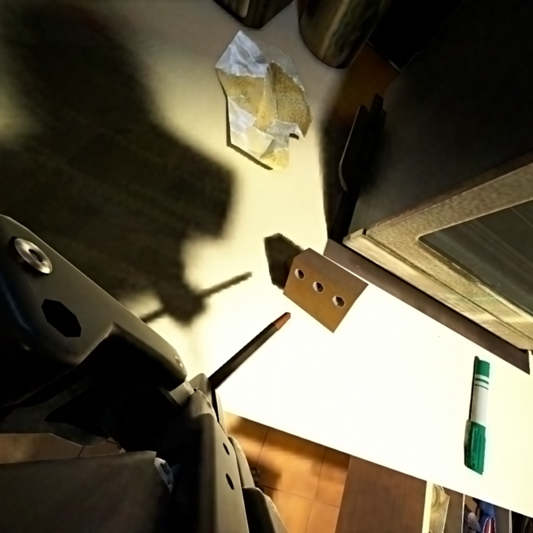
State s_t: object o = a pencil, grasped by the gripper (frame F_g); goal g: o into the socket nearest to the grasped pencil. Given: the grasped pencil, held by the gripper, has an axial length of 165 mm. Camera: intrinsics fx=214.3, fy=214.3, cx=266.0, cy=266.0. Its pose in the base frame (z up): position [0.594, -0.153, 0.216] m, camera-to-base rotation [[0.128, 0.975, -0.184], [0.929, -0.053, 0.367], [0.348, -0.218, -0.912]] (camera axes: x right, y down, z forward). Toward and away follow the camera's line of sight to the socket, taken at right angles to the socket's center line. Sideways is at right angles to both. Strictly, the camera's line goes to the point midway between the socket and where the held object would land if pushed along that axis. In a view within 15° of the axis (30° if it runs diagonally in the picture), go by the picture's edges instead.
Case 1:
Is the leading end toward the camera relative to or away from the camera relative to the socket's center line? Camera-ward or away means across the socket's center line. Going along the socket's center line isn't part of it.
away

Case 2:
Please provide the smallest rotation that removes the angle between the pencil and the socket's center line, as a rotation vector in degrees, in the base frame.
[-1, 0, 0]

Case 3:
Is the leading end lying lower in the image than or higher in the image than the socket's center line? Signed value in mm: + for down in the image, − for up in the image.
0.1

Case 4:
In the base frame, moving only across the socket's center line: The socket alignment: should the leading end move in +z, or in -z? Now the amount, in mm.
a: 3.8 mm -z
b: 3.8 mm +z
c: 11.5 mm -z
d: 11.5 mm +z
b

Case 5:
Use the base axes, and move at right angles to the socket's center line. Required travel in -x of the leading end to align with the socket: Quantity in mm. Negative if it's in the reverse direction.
1.6

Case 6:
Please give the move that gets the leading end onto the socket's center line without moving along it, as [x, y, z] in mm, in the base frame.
[-1.6, 0.2, 3.8]

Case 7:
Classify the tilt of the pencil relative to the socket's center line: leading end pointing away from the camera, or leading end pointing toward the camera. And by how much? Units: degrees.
toward, 1°

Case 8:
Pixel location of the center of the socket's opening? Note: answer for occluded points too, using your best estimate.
(318, 287)

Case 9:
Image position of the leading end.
(290, 312)

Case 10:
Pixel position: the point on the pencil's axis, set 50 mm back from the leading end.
(238, 359)

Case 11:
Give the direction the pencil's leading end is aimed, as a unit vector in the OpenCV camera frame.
[0.68, -0.42, 0.60]

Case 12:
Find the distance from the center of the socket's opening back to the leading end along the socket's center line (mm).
34.6 mm

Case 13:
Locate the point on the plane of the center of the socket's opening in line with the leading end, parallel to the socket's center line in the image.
(315, 289)

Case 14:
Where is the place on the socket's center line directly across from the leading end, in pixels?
(292, 310)
